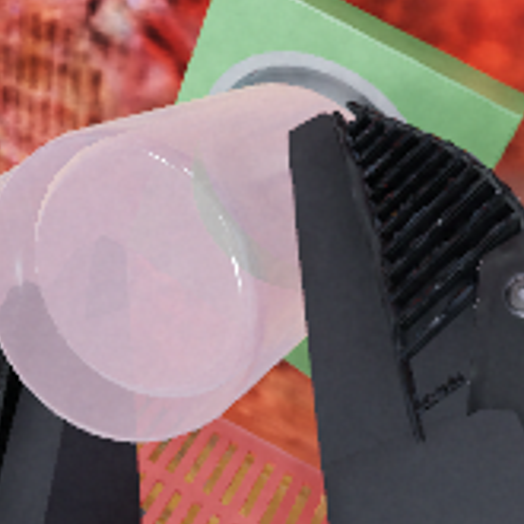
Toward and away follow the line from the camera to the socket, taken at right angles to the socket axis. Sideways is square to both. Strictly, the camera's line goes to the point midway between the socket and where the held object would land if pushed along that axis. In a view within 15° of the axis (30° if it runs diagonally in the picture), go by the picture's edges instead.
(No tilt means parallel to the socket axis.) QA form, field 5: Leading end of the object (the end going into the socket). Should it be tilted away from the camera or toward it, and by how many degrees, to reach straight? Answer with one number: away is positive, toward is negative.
-14°
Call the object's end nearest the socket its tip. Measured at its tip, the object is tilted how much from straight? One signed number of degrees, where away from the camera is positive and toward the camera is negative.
+14°
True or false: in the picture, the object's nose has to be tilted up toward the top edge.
True
